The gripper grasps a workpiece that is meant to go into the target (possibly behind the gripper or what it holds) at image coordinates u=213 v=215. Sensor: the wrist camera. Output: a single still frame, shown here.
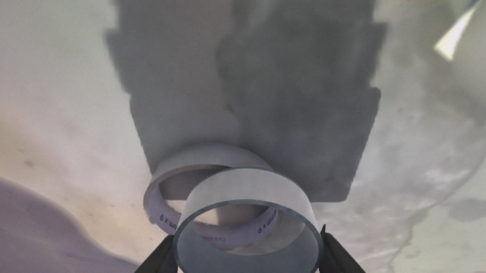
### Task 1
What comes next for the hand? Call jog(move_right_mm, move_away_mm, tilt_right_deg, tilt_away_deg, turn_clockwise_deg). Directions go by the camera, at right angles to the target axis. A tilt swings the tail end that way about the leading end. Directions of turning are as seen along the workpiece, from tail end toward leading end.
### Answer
jog(-17.2, 9.7, 1, 8, 0)
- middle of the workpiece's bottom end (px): (247, 217)
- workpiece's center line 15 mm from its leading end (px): (247, 245)
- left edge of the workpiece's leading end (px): (185, 212)
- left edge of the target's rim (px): (148, 210)
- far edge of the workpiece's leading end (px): (242, 257)
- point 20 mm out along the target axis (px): (207, 253)
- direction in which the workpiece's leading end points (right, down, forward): [0.03, -0.46, 0.89]
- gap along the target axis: 6 mm
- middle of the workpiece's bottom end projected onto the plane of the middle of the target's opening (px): (247, 206)
